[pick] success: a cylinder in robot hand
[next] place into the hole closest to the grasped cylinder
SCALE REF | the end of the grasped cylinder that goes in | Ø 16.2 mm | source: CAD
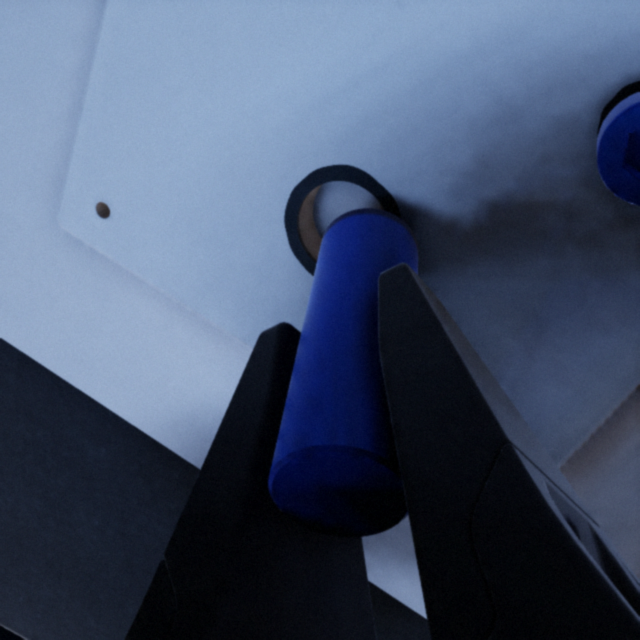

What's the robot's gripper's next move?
Swing the cylinder's back end 13° left and 13° up in the image, pivoting on its leading end. Move the cylinder 6.4 mm left and 1.3 mm up in the image. Then guide it straight in.
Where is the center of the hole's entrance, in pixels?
[342, 229]
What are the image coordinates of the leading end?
[369, 249]
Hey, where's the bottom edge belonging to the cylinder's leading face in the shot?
[368, 288]
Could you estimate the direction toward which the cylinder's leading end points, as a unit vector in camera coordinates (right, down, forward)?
[0.13, -0.62, 0.77]
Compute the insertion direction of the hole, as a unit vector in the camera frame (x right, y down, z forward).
[0.35, -0.42, 0.84]
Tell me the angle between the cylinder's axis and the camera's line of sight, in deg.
33°
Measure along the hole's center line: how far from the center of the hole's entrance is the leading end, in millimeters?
4.5 mm
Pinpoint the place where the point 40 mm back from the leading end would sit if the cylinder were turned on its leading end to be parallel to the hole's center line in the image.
[270, 361]
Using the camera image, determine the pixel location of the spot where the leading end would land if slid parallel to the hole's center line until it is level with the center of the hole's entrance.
[376, 240]
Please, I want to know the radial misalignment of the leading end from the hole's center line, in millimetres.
6.5 mm
